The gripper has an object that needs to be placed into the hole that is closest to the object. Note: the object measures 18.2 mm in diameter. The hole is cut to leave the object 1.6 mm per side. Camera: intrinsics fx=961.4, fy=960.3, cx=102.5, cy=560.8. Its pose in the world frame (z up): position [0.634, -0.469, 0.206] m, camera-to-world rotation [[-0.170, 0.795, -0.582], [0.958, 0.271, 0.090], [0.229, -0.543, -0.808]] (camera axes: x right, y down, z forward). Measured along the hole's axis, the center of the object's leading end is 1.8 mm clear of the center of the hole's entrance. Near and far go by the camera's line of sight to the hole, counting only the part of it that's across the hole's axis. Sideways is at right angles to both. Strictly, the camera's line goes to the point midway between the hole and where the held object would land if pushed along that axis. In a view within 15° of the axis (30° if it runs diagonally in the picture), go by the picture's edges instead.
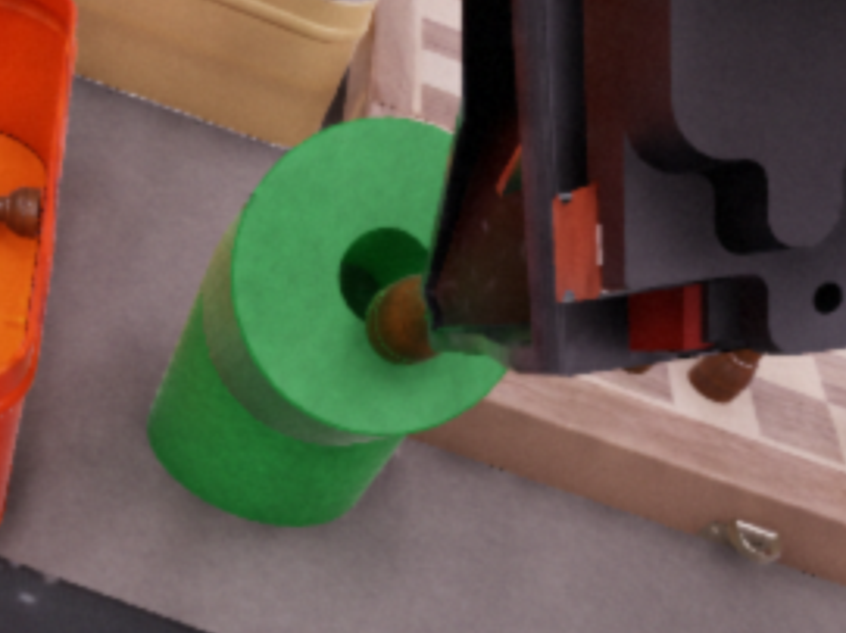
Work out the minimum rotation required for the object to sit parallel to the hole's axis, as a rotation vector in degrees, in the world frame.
[0, 0, 0]
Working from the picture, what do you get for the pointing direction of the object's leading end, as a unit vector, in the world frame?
[-0.61, 0.00, -0.79]
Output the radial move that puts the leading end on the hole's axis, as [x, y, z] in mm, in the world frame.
[-7.2, -6.4, 5.6]
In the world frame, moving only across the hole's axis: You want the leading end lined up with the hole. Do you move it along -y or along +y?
-y
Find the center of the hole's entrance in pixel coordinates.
(386, 277)
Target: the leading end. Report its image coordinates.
(405, 324)
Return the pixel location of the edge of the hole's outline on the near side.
(343, 300)
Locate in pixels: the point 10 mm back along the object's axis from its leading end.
(423, 315)
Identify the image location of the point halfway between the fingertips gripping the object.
(487, 253)
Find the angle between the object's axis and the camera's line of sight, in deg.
24
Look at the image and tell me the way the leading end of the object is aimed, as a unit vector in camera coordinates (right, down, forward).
[-0.07, -0.06, 1.00]
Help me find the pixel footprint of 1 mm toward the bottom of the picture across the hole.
4.6
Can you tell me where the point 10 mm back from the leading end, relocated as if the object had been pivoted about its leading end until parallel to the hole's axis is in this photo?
(423, 316)
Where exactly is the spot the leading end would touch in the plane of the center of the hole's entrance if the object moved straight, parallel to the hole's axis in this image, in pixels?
(401, 326)
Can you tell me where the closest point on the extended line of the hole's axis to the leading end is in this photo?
(389, 275)
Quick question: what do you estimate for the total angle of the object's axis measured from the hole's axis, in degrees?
0
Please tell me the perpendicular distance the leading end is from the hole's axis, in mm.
11.1
